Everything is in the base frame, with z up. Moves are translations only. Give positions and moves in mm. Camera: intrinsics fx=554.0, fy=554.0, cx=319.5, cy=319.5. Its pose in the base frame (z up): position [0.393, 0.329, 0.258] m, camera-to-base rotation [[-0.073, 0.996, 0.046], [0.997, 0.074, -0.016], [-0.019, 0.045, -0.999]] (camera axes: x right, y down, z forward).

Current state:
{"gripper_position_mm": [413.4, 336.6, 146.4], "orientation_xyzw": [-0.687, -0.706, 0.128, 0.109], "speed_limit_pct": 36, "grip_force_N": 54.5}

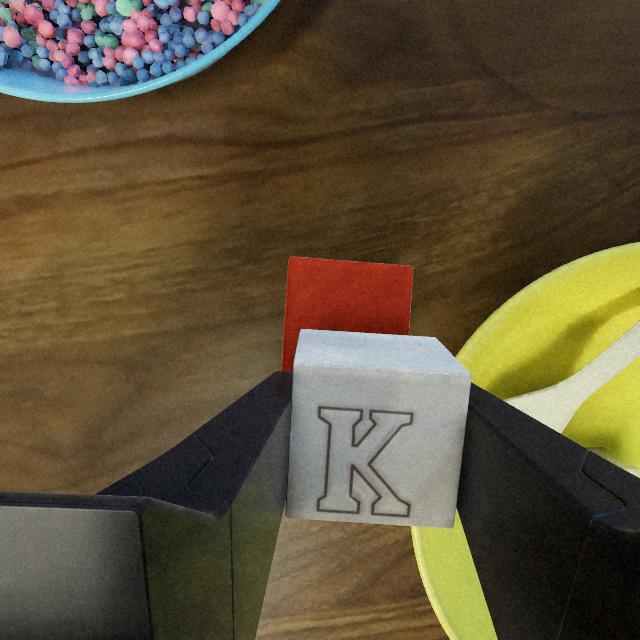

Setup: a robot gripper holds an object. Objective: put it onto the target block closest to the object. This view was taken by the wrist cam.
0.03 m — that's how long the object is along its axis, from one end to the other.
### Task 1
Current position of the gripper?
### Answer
[413.4, 336.6, 146.4]

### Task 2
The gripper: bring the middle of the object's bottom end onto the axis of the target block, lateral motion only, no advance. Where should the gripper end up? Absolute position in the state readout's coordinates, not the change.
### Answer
[398.1, 331.8, 146.4]
